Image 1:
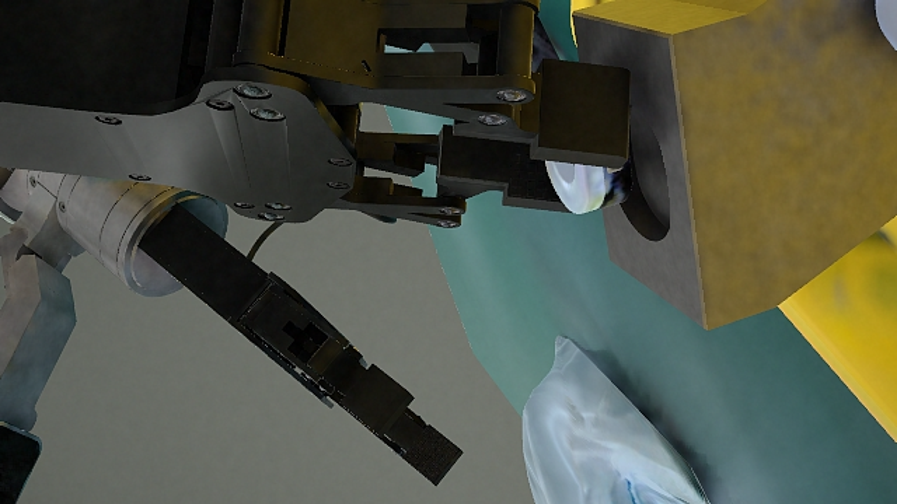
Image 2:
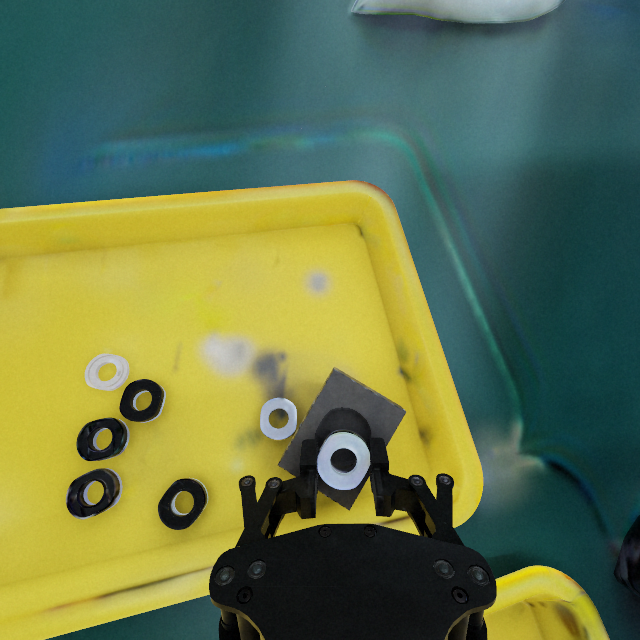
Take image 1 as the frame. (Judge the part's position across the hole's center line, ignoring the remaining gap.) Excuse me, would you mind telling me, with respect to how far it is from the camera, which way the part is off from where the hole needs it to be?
Too far from the camera

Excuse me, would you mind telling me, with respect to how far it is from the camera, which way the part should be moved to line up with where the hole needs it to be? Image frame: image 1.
Nearer the camera

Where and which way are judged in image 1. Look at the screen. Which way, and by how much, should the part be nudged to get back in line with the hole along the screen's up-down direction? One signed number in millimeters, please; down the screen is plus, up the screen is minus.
+8.4 mm
